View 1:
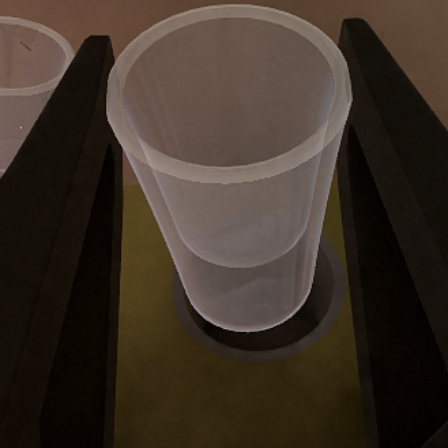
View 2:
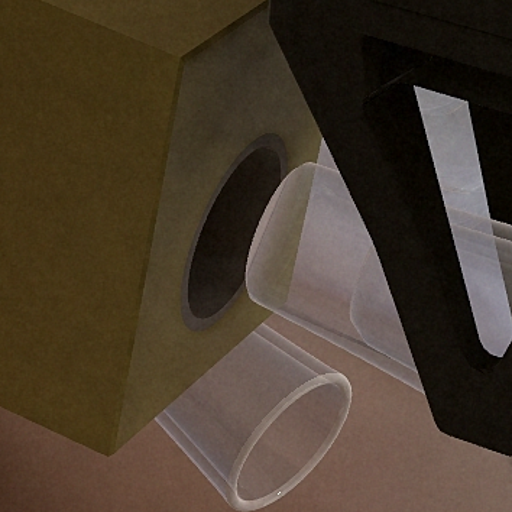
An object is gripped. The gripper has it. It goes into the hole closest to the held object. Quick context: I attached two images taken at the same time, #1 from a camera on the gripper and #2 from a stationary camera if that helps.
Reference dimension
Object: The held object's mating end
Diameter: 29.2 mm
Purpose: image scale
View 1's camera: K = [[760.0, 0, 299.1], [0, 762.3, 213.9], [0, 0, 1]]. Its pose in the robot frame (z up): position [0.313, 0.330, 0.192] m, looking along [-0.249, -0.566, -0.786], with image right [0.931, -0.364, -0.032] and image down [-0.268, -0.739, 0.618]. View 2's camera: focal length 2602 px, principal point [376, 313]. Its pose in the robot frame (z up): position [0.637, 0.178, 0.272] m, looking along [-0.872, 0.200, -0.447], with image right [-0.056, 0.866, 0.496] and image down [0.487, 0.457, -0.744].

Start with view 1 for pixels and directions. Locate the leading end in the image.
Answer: [249, 276]
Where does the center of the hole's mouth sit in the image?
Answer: [258, 281]
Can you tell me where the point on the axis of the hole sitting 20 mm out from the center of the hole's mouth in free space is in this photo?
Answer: [256, 224]
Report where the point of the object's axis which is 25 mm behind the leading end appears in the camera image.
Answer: [240, 196]
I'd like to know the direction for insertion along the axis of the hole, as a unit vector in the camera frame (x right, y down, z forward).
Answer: [-0.02, 0.58, 0.81]
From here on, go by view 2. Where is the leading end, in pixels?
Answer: [279, 230]
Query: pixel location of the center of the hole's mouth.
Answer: [235, 232]
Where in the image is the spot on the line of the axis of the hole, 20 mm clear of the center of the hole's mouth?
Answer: [343, 279]
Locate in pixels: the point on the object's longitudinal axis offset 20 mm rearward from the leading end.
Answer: [389, 276]
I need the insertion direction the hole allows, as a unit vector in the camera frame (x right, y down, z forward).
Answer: [-0.88, -0.38, 0.27]
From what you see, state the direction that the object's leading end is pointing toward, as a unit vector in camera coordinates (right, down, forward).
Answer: [-0.89, -0.38, 0.25]
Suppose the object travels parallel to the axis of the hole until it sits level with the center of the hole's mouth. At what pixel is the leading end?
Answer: [243, 214]
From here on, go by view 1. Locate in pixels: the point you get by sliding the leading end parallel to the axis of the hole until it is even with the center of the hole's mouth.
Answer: [250, 294]
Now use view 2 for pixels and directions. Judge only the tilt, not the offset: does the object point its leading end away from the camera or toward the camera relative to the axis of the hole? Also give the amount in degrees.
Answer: toward, 1.2 degrees
